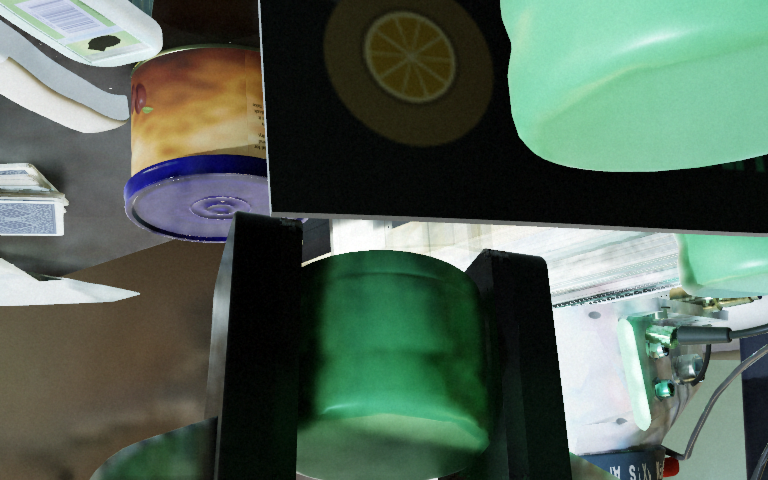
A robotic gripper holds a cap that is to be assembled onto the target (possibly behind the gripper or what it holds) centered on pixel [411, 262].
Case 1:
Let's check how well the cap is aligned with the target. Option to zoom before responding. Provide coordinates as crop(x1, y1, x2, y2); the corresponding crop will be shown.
crop(160, 100, 540, 480)
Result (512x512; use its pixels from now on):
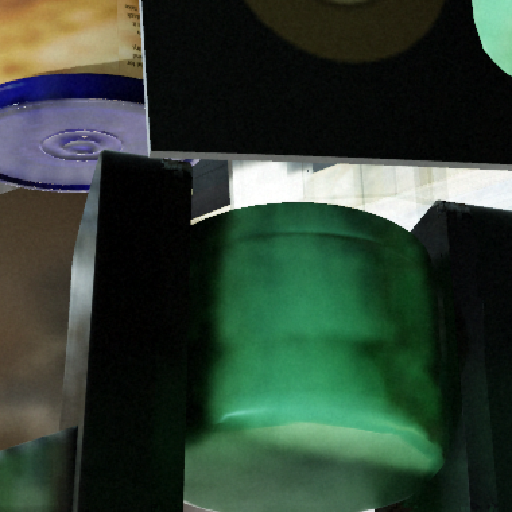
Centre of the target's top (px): [338, 218]
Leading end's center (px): [292, 275]
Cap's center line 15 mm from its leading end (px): [295, 433]
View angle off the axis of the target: 78.4 degrees
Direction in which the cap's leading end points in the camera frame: [-0.02, -0.84, 0.55]
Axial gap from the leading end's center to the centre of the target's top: 0.5 cm
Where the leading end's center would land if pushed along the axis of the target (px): [288, 222]
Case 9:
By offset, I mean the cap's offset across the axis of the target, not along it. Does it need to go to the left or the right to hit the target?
right
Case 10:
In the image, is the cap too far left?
Yes
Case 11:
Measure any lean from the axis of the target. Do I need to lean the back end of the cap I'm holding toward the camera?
No.
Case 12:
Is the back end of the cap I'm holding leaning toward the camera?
Yes.
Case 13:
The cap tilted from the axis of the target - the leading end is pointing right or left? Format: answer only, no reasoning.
Right
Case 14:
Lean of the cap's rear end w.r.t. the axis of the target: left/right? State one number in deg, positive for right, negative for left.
-2.0
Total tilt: 20.1 degrees
